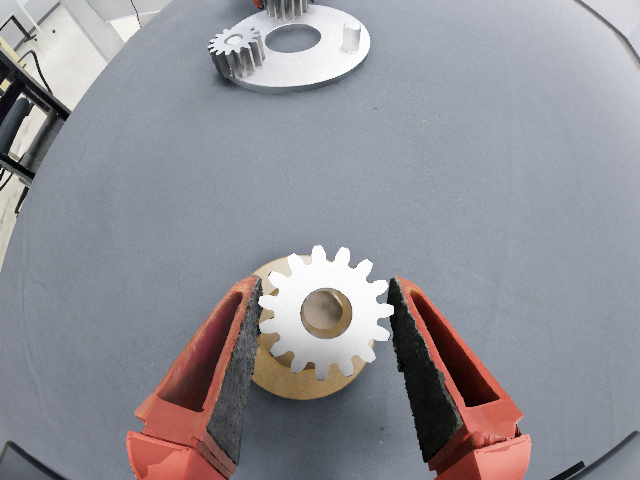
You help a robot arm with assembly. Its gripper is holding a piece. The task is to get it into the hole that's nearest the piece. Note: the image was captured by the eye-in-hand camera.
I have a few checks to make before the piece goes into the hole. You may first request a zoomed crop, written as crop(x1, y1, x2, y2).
crop(220, 200, 490, 470)
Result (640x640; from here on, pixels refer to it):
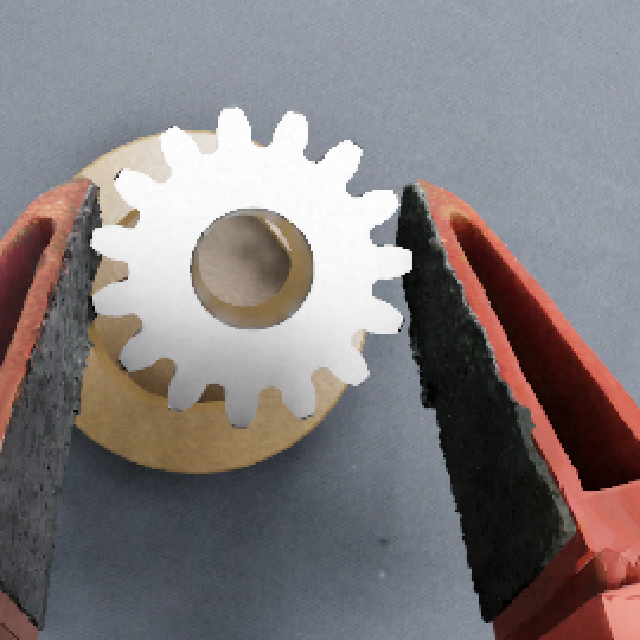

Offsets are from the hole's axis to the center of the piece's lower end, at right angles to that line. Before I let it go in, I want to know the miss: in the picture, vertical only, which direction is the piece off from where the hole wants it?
Up

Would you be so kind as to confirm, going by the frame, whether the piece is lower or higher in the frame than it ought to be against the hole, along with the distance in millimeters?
Higher, 9.3 mm

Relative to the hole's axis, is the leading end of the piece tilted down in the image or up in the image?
up

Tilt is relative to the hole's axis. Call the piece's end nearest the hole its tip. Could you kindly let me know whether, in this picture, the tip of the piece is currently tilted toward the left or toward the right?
The tip is tilted toward the left.

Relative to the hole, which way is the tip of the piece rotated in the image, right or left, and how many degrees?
Left, 2 degrees

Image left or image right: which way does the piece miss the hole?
Image right

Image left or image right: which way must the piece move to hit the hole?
Image left
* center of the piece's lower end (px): [244, 260]
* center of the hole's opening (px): [190, 304]
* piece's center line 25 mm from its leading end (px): [252, 268]
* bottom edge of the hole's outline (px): [190, 413]
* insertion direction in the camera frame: [0.02, 0.25, 0.97]
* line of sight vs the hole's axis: 6 degrees
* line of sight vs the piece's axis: 3 degrees
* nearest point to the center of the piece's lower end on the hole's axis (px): [174, 315]
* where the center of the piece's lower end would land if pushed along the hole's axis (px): [245, 261]
